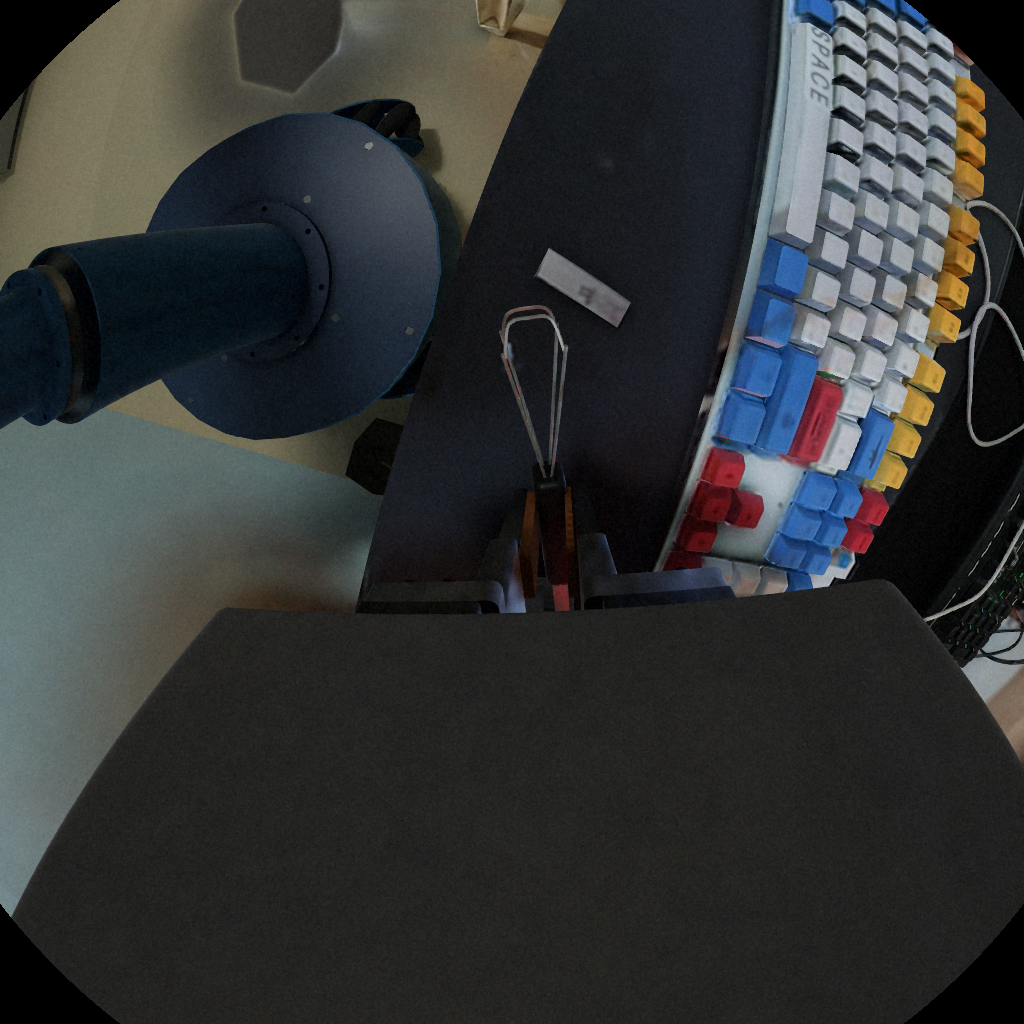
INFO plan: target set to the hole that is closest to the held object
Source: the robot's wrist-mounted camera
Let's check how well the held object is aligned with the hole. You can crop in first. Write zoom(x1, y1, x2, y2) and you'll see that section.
zoom(510, 560, 610, 660)
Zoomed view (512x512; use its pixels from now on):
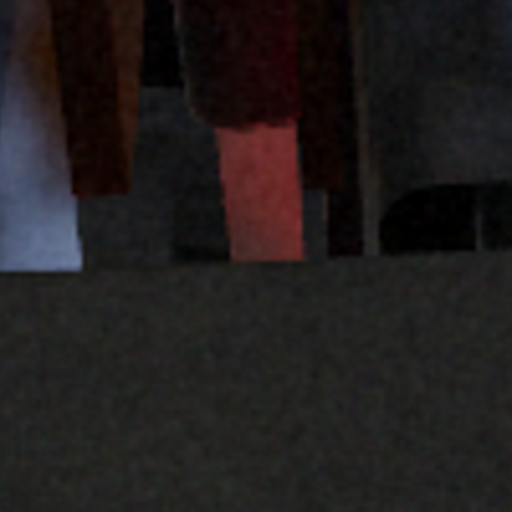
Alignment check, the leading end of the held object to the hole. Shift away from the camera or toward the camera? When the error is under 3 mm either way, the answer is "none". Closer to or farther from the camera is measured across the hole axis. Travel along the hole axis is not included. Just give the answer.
none
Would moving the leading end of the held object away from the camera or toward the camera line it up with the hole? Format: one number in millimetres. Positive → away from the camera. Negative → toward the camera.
+1
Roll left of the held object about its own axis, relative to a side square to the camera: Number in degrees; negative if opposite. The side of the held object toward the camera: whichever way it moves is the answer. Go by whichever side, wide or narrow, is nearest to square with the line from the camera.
-2
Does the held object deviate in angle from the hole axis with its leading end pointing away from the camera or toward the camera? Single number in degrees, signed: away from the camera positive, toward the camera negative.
+4
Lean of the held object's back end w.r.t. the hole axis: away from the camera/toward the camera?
Toward
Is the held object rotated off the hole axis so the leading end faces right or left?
Right
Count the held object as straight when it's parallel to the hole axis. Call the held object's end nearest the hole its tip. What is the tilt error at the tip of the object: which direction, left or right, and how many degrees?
Right, 12°
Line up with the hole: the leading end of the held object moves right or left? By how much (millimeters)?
Left, 4 mm
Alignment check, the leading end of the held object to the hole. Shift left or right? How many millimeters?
Left, 4 mm
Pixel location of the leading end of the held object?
[264, 248]
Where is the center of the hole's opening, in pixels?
[221, 246]
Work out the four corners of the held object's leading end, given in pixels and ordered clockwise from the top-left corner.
[223, 202], [290, 193], [306, 295], [237, 305]
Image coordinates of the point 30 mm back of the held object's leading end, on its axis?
[244, 48]
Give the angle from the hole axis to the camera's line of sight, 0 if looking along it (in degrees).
33°
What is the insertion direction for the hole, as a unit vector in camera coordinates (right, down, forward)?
[-0.07, 0.69, 0.72]
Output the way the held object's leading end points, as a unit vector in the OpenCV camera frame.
[0.14, 0.68, 0.72]
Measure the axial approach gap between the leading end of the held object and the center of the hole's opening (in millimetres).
2 mm
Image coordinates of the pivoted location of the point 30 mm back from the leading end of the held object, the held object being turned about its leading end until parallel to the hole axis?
[327, 43]
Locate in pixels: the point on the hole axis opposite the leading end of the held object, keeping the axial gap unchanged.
[225, 232]
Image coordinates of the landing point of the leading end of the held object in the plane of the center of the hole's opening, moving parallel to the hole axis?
[259, 262]
